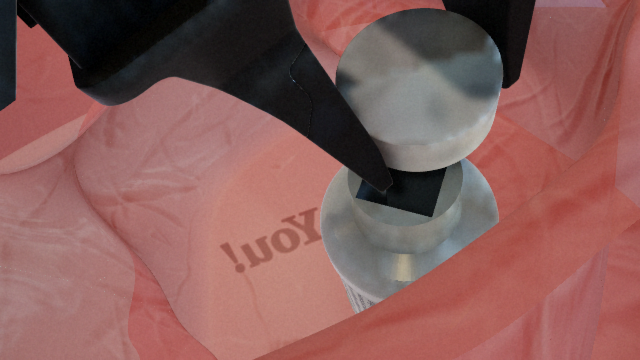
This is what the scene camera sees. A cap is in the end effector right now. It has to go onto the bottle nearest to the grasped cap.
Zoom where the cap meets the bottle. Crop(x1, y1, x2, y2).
crop(240, 30, 530, 320)
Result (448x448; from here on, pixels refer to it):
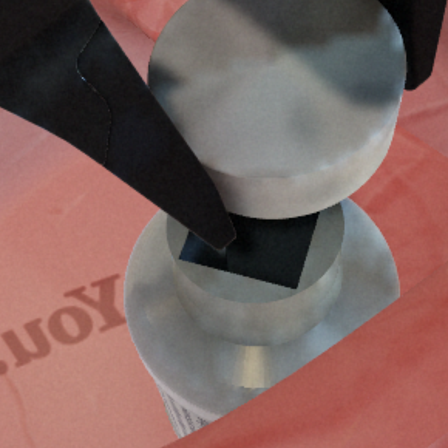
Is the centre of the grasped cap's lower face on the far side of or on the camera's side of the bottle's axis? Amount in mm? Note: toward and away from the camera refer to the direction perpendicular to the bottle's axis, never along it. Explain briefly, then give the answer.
Lower end at (274, 114), bottle at (253, 222)
Gap along the axis ≈ 11.8 mm
Pushed straight on, it lands at (274, 153)
Its miss has a component of 67.7 px away from the camera
Scale that way ≈ 4.65 px/mm
Offset = 67.7 / 4.65 = 14.6 mm
Answer: Far side, 14.6 mm
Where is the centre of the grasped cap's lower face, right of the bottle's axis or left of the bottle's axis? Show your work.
Lower end at (274, 114), bottle at (253, 222)
Gap along the axis ≈ 11.8 mm
Pushed straight on, it lands at (274, 153)
Its miss has a component of 22.8 px right
Scale that way ≈ 5.61 px/mm
Offset = 22.8 / 5.61 = 4.1 mm
Answer: Right
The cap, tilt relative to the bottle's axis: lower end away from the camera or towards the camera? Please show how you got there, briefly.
If it were straight, the cap would be seen about 38° from end-on
It's seen about 32° from end-on
Its top leans 38 - 32 = 6° towards the camera, so its lower end points away from the camera
Answer: Away
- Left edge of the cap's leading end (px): (160, 121)
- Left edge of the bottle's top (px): (165, 224)
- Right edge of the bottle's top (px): (344, 219)
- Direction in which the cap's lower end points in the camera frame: [0.21, 0.39, 0.90]
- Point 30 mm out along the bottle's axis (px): (247, 117)
